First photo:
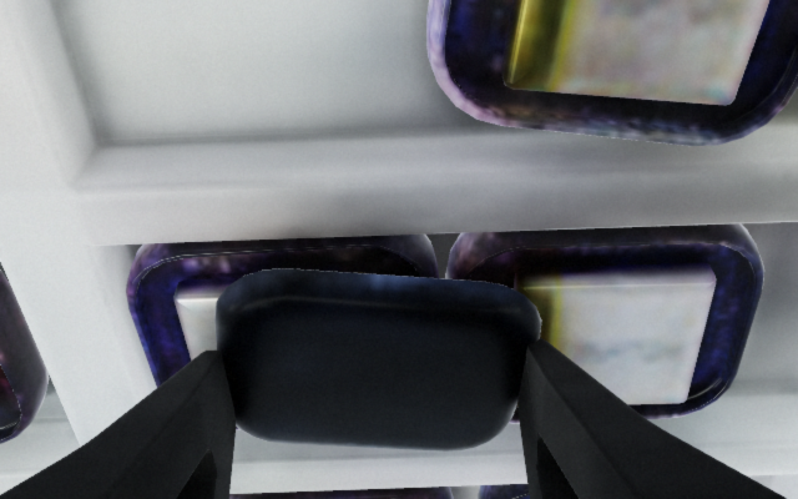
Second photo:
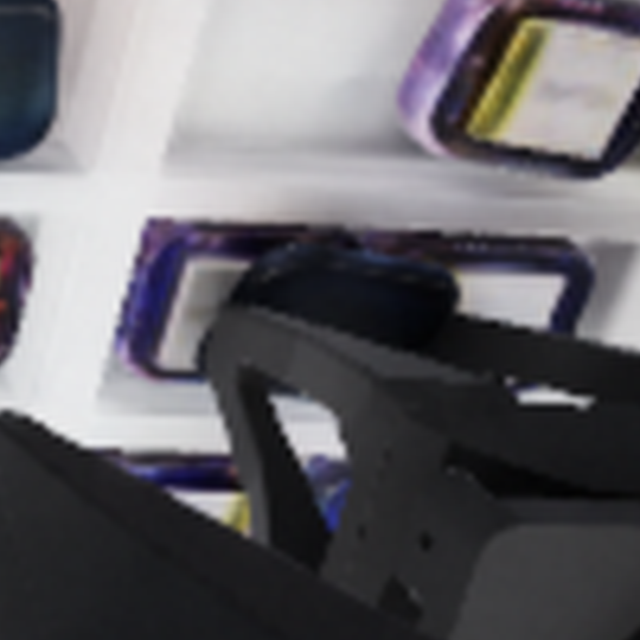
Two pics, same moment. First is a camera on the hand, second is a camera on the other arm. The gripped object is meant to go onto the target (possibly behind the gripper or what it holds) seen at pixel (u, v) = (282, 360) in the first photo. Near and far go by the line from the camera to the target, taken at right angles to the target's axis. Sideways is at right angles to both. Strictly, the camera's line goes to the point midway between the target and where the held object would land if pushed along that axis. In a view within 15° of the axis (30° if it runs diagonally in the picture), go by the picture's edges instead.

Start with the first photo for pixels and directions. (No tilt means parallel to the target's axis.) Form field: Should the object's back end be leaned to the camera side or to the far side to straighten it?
The back end should be leaned 7° to the camera side.
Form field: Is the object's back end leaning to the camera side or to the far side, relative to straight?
The back end leans 7° to the far side.
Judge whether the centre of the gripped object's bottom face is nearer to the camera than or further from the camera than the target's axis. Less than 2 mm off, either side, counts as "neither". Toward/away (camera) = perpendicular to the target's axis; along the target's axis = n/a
nearer
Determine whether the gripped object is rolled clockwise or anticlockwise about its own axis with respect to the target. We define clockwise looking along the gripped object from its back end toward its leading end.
clockwise
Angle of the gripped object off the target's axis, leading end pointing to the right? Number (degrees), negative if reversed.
-1
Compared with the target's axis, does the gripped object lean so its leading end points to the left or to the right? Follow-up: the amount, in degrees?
left, 1°
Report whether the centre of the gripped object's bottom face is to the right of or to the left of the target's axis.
right
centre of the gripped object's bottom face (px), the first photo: [374, 364]
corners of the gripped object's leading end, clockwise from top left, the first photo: [210, 262], [556, 285], [501, 443], [223, 430]
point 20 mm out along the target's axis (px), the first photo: [266, 465]
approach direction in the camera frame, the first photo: [-0.01, -0.59, 0.81]
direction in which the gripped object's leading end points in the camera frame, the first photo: [-0.01, -0.69, 0.73]
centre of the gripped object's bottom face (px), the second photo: [324, 325]
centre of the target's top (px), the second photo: [243, 319]
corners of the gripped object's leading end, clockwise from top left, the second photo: [267, 234], [479, 270], [378, 409], [175, 378]
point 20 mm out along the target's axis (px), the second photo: [298, 383]
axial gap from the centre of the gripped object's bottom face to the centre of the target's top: 3.6 mm
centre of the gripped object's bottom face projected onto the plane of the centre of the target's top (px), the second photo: [314, 314]
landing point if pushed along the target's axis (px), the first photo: [374, 348]
